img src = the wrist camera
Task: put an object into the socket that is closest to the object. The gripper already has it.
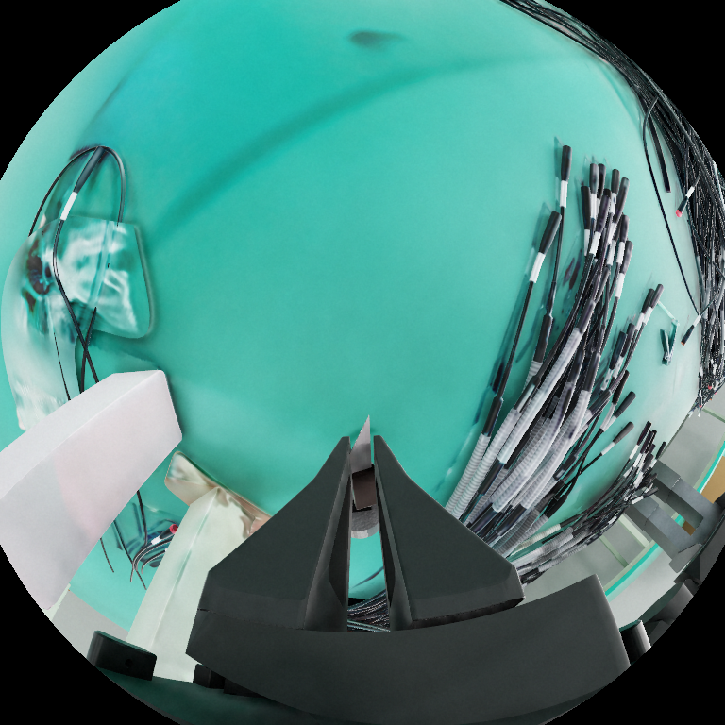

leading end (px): [365, 504]
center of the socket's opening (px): [358, 505]
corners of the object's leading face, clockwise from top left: [354, 504], [374, 498], [377, 504], [356, 510]
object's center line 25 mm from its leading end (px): [363, 479]
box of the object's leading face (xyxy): [354, 498, 377, 510]
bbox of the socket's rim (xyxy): [344, 497, 372, 513]
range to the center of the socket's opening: 14.4 cm
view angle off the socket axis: 20.8 degrees
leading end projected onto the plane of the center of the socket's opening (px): [365, 505]
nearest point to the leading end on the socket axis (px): [358, 504]
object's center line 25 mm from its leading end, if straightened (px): [363, 483]

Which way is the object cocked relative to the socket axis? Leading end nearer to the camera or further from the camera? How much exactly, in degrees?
4.8 degrees nearer

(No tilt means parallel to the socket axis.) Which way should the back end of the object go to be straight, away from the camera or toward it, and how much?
Toward the camera, 4.8 degrees.

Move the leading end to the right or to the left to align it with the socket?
left

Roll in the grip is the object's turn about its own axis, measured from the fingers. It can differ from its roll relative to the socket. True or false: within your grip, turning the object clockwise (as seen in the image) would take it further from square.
False

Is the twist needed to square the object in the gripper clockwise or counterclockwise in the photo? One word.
clockwise

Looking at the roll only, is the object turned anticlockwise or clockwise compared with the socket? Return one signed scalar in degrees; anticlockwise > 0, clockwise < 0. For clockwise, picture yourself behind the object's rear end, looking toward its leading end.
10.7

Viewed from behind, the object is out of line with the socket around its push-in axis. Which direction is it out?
Counterclockwise
